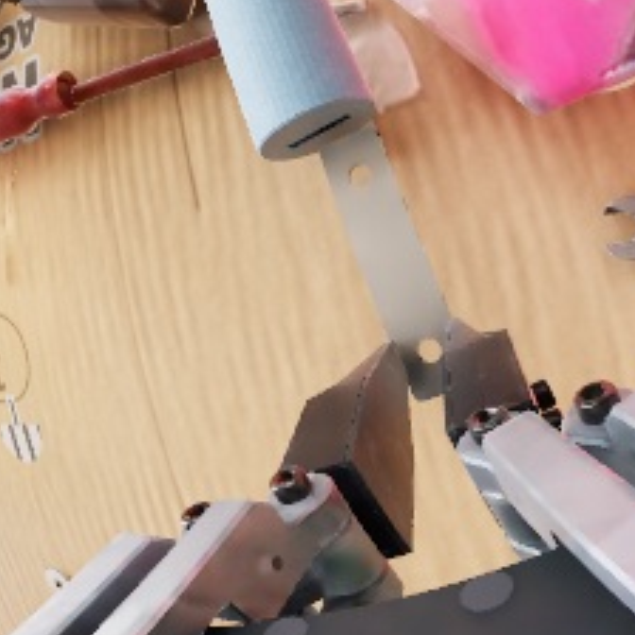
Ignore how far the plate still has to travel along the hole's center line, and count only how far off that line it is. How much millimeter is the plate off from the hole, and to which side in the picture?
5.8 mm to the right
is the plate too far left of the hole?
no
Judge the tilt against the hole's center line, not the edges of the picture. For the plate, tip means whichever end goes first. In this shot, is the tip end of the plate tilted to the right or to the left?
It's tilted to the right.
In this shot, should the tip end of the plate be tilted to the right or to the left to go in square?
It should be tilted to the left.
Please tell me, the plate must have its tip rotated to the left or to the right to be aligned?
To the left.
